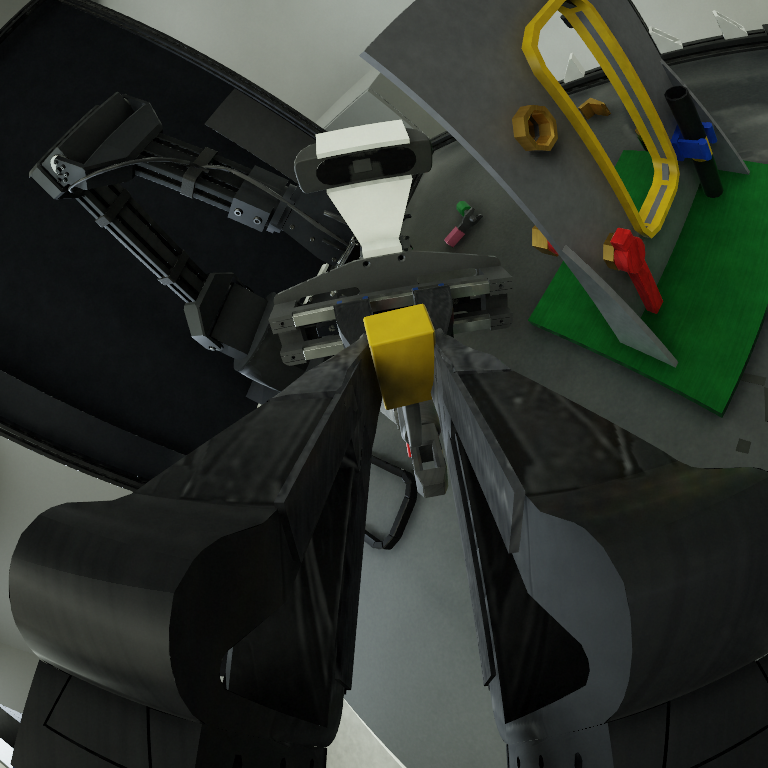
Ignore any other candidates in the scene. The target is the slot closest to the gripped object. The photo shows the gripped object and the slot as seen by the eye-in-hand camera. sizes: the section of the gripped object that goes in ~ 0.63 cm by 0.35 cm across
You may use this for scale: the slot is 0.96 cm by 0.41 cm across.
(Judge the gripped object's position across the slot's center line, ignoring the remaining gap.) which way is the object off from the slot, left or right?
left

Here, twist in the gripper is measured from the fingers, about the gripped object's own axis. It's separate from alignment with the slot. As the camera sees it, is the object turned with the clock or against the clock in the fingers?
against

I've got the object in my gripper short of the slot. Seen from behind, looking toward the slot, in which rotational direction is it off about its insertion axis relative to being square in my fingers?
Counter-clockwise

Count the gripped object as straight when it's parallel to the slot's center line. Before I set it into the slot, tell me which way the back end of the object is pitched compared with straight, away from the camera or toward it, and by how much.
Toward the camera by 20°

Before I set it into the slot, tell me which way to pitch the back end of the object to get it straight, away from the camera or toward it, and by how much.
Away from the camera by 20°

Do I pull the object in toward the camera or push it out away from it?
Pull it in toward the camera, 2.6 mm.

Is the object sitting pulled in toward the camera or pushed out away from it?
Pushed out away from the camera, 2.6 mm.
